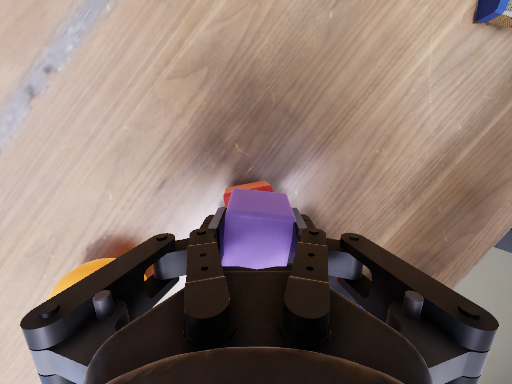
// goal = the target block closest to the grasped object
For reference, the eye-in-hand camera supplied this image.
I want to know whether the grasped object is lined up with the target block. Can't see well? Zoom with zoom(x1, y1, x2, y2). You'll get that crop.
zoom(200, 170, 330, 300)
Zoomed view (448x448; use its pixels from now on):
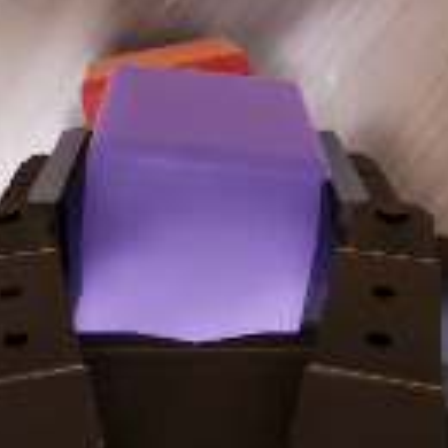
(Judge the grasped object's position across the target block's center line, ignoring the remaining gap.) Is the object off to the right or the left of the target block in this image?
The right
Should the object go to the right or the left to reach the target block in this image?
The left
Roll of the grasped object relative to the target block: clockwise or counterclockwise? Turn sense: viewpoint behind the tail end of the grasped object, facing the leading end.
Clockwise
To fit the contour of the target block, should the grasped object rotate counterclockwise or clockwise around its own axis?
Counterclockwise
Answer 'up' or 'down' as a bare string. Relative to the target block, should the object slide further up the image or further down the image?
down
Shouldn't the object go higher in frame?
No
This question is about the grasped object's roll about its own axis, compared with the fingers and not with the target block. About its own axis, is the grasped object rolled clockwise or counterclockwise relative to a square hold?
Clockwise
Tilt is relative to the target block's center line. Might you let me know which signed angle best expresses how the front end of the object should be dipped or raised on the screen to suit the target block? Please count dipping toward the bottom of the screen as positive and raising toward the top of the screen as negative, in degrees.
+12°
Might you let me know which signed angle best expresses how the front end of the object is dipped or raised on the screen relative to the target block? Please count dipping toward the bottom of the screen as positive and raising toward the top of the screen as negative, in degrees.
-12°
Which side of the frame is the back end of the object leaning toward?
Left
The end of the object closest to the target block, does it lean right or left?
It leans right.
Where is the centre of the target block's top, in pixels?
(179, 150)
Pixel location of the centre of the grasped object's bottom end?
(196, 153)
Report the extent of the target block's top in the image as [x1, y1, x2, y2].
[79, 52, 275, 247]
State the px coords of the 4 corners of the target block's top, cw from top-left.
(79, 86), (246, 52), (275, 212), (114, 247)
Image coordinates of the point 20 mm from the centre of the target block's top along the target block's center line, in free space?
(186, 173)
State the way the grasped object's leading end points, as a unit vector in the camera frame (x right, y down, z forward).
[0.00, -0.35, 0.94]
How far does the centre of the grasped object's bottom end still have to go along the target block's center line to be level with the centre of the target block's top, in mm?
Hard to tell when looking along the axis: roughly 3 to 23 mm. A side view would settle it.
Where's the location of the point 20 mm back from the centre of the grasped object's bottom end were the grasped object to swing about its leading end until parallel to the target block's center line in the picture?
(205, 178)
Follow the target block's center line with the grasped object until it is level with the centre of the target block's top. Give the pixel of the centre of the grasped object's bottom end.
(192, 142)
